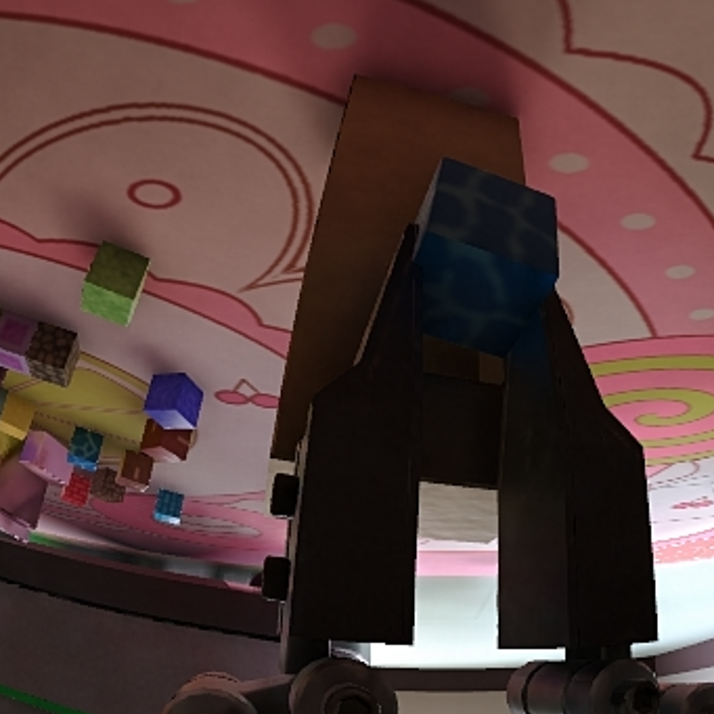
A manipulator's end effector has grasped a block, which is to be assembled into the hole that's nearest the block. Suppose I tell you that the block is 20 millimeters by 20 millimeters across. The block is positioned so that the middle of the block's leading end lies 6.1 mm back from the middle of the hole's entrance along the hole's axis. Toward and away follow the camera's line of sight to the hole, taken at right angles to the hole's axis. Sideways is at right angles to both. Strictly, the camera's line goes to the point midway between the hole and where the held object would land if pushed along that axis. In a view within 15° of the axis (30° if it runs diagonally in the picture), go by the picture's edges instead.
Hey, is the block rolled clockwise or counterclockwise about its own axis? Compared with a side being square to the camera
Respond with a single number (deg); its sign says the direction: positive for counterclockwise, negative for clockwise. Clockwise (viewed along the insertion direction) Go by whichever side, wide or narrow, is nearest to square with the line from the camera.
13
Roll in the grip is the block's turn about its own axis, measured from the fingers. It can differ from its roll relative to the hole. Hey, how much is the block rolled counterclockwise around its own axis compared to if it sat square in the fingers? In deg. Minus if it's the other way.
-8
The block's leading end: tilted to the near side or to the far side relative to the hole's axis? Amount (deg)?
5 degrees to the near side
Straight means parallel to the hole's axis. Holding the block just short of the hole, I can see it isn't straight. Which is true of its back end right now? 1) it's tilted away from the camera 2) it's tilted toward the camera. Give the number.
1
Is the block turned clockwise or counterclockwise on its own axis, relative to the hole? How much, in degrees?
7 degrees clockwise
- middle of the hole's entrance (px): (443, 320)
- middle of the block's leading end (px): (453, 299)
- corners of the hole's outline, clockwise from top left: (386, 260), (499, 284), (504, 385), (376, 362)
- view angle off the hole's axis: 39 degrees
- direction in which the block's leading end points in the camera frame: [-0.36, 0.65, 0.67]
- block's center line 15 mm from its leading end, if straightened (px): (484, 240)
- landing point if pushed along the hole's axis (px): (442, 319)
